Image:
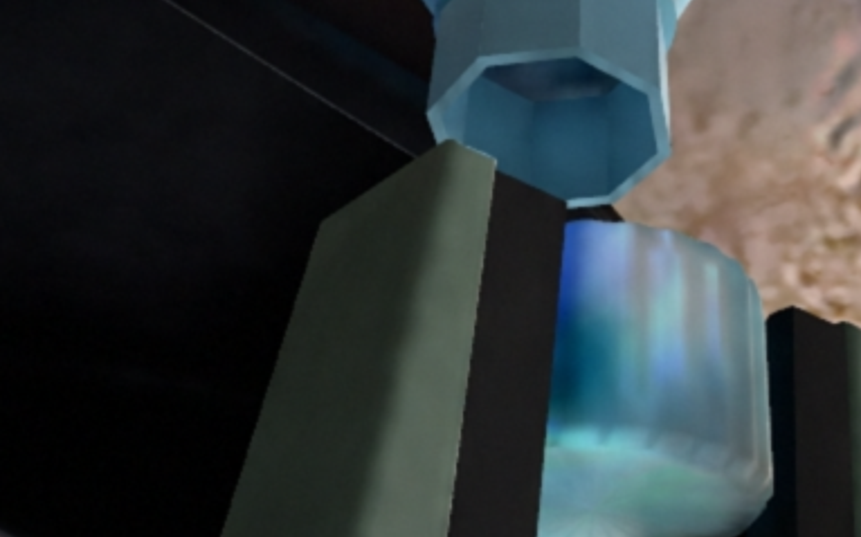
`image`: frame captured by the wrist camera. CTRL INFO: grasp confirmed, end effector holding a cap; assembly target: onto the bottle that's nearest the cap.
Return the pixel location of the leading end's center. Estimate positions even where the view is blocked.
(595, 305)
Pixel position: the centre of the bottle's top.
(550, 134)
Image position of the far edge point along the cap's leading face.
(592, 377)
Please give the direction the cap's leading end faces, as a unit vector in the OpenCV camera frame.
[0.02, -0.79, 0.61]
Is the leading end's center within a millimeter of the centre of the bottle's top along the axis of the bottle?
No
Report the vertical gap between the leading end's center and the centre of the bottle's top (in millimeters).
21.0 mm
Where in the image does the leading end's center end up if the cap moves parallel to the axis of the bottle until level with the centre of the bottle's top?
(596, 144)
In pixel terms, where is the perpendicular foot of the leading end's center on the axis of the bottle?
(543, 296)
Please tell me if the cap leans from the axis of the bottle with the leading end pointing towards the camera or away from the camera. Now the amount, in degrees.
Towards, 7°
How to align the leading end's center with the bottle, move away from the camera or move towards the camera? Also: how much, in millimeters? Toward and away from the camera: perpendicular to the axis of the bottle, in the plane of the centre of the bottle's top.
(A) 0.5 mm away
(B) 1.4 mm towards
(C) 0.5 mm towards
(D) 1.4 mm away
B
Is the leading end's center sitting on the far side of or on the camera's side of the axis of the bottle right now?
Far side
